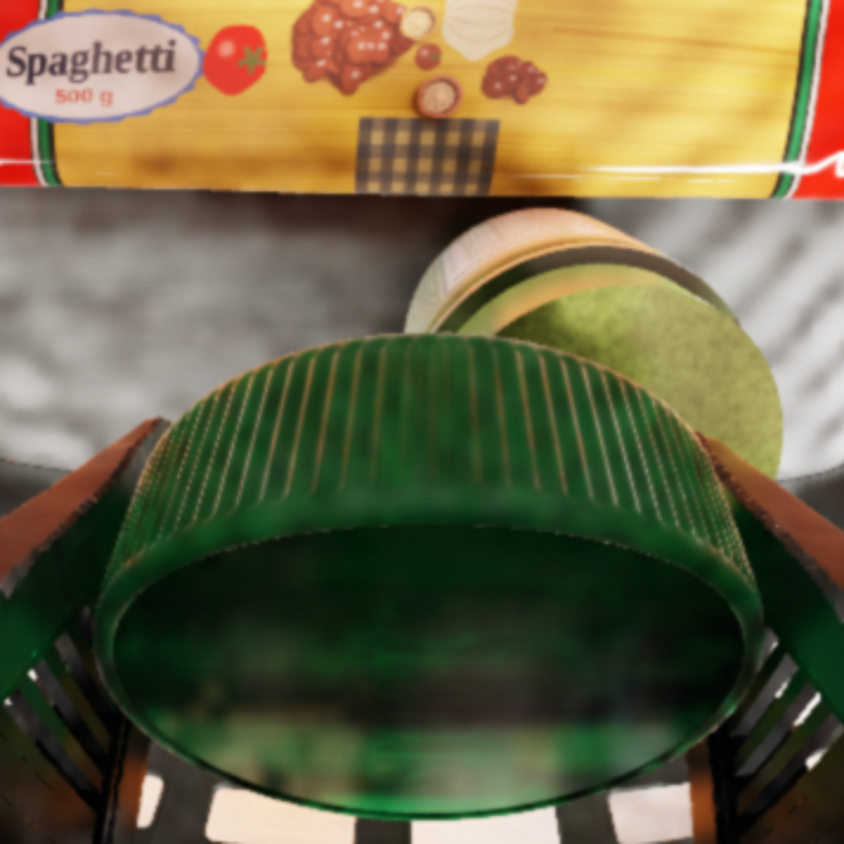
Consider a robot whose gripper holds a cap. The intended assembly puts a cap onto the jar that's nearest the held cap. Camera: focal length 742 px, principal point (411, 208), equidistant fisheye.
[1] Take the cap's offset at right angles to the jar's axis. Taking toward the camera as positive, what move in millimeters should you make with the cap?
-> -11.3 mm
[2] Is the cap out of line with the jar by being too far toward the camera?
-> Yes
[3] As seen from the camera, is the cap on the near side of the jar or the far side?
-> near
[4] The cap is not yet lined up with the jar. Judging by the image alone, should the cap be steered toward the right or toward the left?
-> Toward the right
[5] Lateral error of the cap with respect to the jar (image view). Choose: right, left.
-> Left
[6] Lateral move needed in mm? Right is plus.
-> 26.7 mm
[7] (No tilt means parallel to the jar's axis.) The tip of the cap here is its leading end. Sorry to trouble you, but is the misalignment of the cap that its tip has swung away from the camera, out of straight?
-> No
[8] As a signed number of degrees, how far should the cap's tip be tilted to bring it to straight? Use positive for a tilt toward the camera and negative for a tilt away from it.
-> -18°
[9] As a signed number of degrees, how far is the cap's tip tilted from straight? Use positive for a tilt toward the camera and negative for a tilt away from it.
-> +18°
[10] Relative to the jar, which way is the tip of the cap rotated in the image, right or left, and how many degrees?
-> Right, 6 degrees
